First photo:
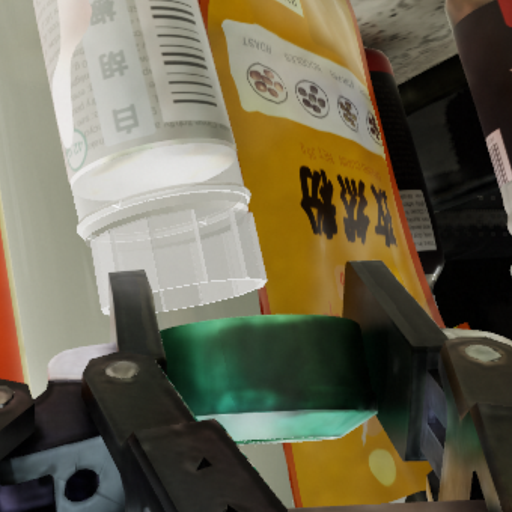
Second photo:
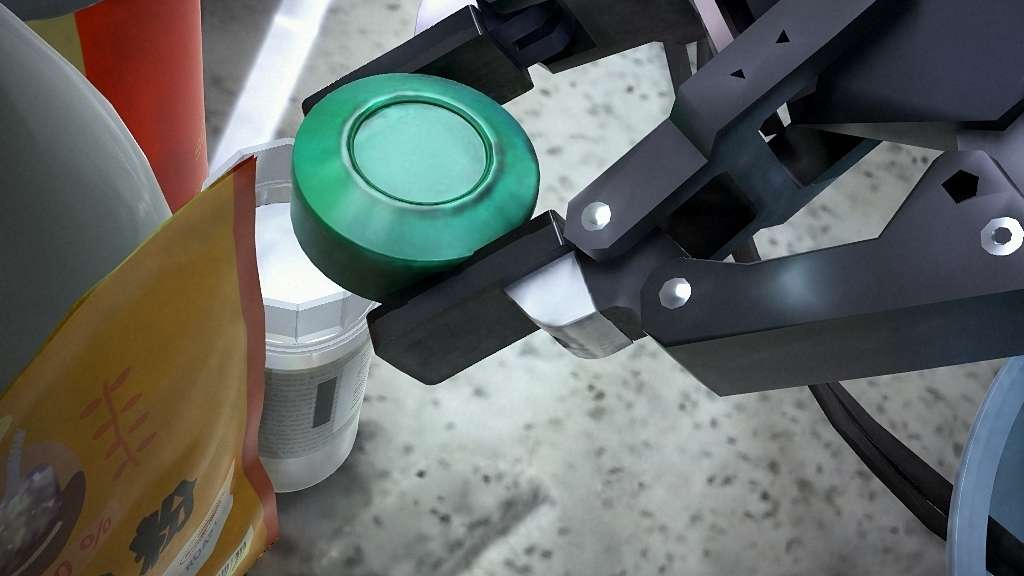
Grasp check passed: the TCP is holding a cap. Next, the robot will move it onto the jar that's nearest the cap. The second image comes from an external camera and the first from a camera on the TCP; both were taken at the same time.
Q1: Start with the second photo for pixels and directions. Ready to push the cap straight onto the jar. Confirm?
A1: Not yet. Tilt the cap's back end 8 deg closer to the camera, pivoting on its leading end. Move the cap 20.1 mm left and 2.3 mm farther from the camera. Then slide it straight on.
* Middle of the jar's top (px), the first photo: x=183, y=298
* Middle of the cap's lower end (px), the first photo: x=250, y=333
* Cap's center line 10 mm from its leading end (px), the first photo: x=255, y=387
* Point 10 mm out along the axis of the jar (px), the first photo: x=192, y=345
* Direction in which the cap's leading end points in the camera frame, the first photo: [-0.04, -0.95, 0.32]
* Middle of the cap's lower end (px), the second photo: x=406, y=216
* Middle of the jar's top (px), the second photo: x=292, y=220
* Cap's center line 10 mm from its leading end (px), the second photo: x=412, y=181
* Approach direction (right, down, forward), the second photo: [-0.15, 0.44, 0.89]
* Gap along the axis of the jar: 11.1 mm
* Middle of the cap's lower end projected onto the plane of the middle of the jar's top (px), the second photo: x=401, y=245
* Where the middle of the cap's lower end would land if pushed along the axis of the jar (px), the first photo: x=237, y=276
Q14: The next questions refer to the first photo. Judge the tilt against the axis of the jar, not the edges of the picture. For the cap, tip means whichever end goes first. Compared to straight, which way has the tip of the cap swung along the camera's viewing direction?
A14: Away from the camera
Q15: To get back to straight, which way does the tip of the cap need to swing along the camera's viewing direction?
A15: Toward the camera
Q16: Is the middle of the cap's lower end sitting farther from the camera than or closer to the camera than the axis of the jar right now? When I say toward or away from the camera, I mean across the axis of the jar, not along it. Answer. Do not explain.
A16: Closer
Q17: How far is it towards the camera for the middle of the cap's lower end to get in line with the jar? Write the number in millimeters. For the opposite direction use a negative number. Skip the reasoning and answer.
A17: -16.6
